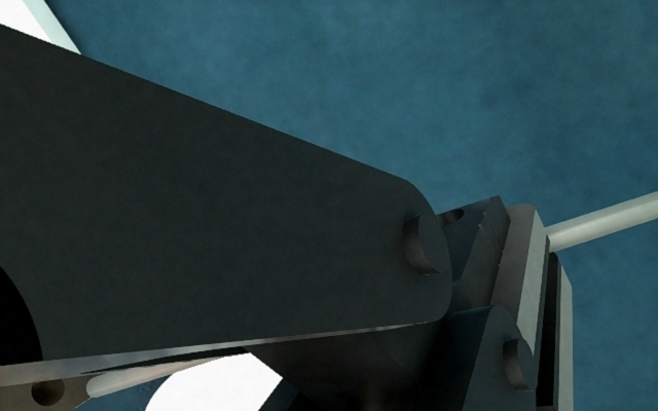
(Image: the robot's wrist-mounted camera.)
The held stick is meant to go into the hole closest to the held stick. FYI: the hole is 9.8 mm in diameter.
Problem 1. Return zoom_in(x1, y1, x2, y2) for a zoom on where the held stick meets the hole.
zoom_in(10, 251, 170, 411)
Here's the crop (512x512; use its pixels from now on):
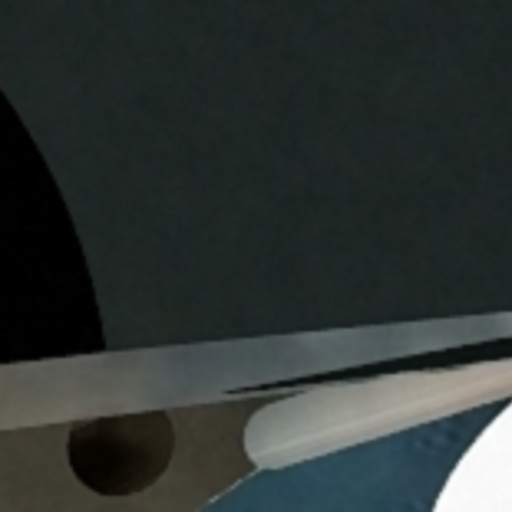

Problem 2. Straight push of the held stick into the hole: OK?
No. Tilt the held stick's rear end 7° up in the image, pivoting on its leading end. Shift the held stick 6.5 mm up in the image and 3.7 mm toward the camera. Then slide it straight in.

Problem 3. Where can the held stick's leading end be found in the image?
(268,438)

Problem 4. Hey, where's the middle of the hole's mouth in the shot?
(122,443)

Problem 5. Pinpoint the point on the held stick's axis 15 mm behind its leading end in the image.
(373,404)

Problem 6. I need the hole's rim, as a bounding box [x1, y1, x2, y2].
[67, 392, 174, 496]

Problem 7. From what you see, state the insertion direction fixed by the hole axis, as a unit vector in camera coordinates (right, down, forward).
[-0.77, 0.48, 0.42]

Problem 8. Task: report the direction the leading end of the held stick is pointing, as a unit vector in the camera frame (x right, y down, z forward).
[-0.84, 0.37, 0.41]

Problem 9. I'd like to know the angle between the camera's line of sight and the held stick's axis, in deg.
35

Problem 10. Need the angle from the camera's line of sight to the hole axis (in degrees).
29

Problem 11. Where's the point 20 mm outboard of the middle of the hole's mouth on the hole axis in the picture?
(236,375)

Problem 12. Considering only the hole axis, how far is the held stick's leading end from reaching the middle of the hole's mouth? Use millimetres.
14.1 mm

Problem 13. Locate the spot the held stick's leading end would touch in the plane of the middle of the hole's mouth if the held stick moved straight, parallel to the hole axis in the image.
(188,482)

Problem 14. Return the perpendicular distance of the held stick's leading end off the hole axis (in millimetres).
7.5
